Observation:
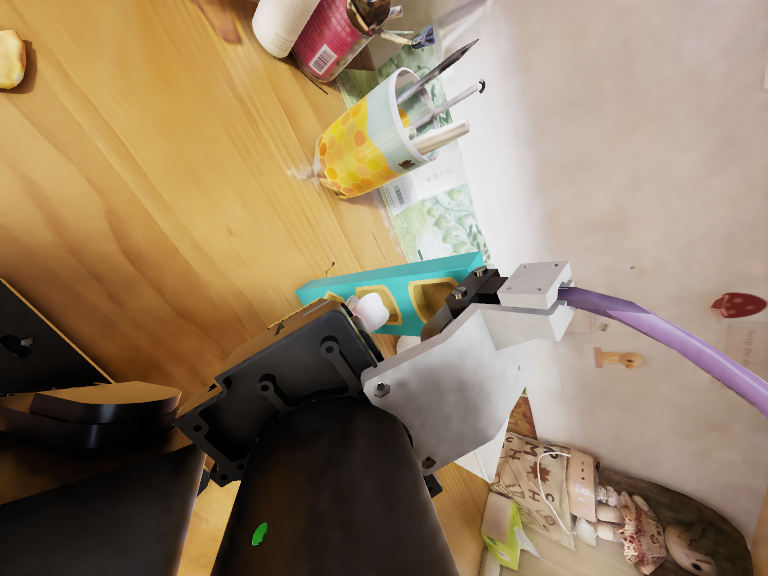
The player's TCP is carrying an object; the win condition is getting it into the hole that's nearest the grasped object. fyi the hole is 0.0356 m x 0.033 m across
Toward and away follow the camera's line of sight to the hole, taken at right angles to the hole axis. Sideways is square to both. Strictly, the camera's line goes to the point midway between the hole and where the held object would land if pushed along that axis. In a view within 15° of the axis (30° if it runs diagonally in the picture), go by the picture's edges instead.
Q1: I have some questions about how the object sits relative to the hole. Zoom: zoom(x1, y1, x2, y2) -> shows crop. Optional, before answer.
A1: zoom(320, 240, 420, 340)
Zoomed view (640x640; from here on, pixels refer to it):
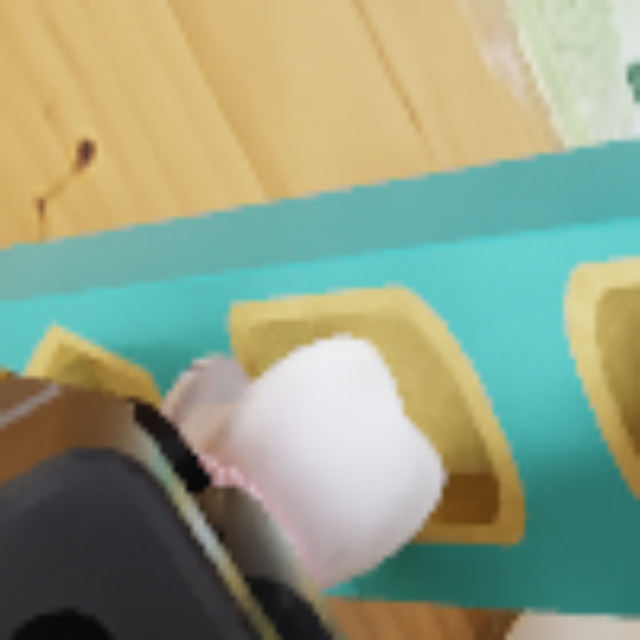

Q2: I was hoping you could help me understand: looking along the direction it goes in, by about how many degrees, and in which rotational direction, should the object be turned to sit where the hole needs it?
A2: 5° clockwise

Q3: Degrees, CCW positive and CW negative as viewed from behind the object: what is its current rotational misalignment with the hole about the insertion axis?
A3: 5°

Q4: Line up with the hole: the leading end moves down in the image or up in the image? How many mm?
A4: down, 4.1 mm

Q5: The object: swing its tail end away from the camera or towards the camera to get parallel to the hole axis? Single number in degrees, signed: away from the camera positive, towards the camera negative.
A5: -5

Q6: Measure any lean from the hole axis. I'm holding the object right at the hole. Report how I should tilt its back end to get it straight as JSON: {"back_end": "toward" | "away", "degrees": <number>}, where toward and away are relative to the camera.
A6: {"back_end": "toward", "degrees": 5}

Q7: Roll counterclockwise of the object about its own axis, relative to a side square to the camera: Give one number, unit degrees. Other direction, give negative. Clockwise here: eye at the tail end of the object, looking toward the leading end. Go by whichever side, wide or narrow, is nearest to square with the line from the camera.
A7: -24

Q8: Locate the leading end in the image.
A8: [335, 414]

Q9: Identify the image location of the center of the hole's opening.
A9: [372, 422]

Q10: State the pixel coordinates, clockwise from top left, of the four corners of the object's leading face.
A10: [221, 352], [370, 330], [458, 480], [304, 486]

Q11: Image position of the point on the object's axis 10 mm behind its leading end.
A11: [287, 461]

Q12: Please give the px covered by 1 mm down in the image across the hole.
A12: 7.5

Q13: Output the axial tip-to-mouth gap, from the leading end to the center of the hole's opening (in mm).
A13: 4.8 mm

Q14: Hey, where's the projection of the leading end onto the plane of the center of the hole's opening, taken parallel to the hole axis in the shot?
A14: [356, 394]

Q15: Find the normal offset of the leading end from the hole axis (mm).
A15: 4.5 mm
